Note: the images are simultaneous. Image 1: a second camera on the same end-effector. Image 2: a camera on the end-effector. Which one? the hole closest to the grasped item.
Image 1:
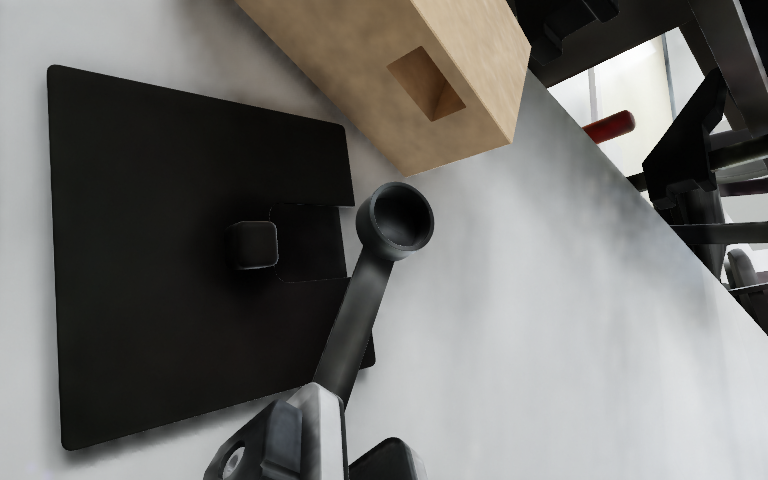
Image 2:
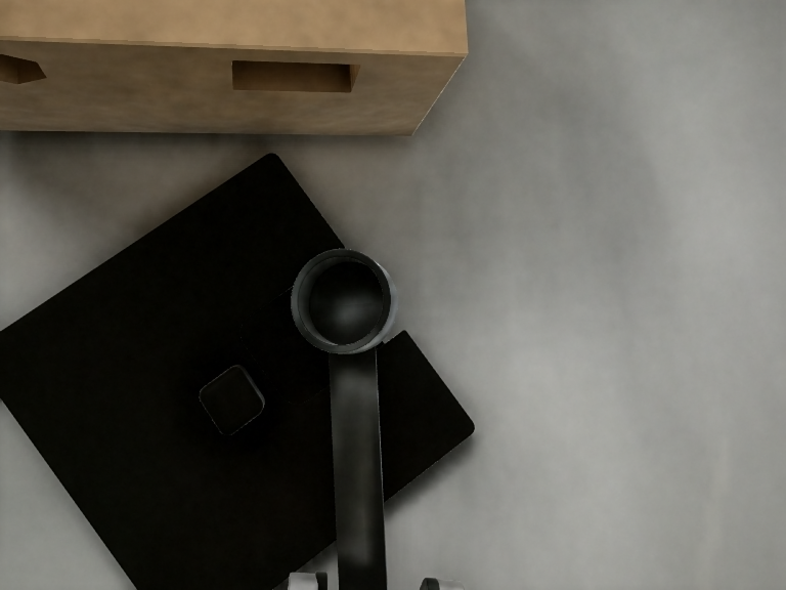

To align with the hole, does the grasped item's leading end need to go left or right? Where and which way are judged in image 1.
left
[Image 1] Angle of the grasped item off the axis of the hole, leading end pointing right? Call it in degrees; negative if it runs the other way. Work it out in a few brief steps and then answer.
Leading end at x=404, y=192
50 mm back along its center line: x=342, y=378
If it were straight, that would be at x=342, y=377
The difference has a component of 1.1 px right
At about 4.76 px/mm, that's 1.1 / 4.76 = 0.2 mm
Its tail end leans asin(0.2 / 50) = 0° that way
Answer: 0
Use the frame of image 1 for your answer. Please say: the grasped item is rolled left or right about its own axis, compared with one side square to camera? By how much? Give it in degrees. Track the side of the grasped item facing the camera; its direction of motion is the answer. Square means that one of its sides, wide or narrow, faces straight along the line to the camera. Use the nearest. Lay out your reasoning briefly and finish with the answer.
Across its leading end, its midline runs from x=389, y=183 to x=420, y=201
Square to the camera, that would run from x=387, y=187 to x=422, y=198
So it's rolled about 19° right
Answer: right, 19 deg
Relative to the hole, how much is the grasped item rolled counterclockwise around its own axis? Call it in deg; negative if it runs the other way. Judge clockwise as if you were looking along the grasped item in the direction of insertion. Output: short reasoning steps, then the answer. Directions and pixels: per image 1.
Across its leading end, its midline runs from x=389, y=183 to x=420, y=201
Matched to the hole, that would run from x=393, y=181 to x=415, y=203
So it's rolled about 21° counterclockwise
Answer: 21
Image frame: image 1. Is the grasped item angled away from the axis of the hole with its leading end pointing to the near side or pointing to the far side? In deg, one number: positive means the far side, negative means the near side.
-1
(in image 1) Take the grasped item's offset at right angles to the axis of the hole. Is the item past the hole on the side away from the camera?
Yes
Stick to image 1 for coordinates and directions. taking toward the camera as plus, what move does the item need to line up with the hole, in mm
+7.5 mm
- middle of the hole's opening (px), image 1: x=426, y=87
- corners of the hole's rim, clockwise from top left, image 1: x=385, y=66, x=421, y=45, x=466, y=107, x=431, y=122
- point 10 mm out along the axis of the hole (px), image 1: x=418, y=110
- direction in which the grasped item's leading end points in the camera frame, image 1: [0.28, -0.83, 0.47]
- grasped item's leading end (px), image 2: x=342, y=252
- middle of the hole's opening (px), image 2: x=295, y=77
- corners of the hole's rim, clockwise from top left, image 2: x=231, y=60, x=361, y=64, x=350, y=92, x=232, y=89
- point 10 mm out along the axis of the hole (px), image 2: x=297, y=130
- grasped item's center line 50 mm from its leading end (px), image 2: x=358, y=527
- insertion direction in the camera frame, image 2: [-0.05, -0.99, 0.11]
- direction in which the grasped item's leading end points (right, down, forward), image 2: [-0.06, -0.99, 0.10]
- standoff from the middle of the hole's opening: 32.2 mm
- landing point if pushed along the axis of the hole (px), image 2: x=334, y=85
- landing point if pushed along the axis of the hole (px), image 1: x=432, y=110
